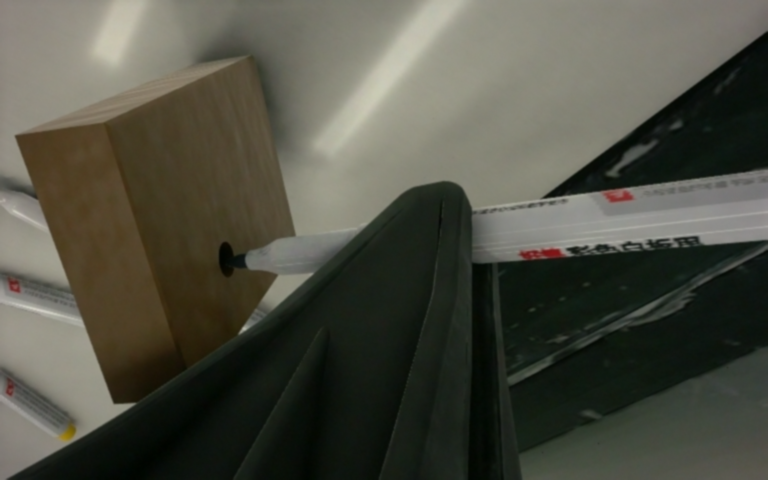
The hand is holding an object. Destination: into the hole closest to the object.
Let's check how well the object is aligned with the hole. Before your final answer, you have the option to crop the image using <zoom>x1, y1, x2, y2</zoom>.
<zoom>180, 170, 380, 370</zoom>
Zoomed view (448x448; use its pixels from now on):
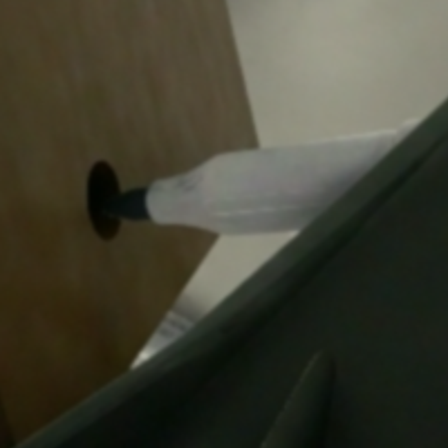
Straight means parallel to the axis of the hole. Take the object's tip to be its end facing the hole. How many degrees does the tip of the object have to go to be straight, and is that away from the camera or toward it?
14°, toward the camera
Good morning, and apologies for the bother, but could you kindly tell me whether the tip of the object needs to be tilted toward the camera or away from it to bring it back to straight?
Toward
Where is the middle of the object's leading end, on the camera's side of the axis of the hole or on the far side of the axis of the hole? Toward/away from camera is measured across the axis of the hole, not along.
Camera's side
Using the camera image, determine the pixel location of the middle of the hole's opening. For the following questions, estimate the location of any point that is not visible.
[104, 200]
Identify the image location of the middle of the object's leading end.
[104, 208]
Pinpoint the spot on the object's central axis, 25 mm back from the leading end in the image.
[315, 185]
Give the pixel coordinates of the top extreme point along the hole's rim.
[101, 160]
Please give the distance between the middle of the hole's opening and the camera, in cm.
16.6 cm
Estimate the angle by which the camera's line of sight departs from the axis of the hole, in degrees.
65°
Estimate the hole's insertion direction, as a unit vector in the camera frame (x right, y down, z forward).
[-0.97, 0.10, 0.21]
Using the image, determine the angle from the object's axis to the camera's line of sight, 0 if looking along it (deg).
51°
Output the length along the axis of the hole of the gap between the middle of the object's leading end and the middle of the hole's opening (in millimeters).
1.1 mm
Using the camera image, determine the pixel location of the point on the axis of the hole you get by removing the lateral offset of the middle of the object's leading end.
[115, 199]
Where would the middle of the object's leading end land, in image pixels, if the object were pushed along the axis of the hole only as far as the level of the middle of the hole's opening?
[94, 209]
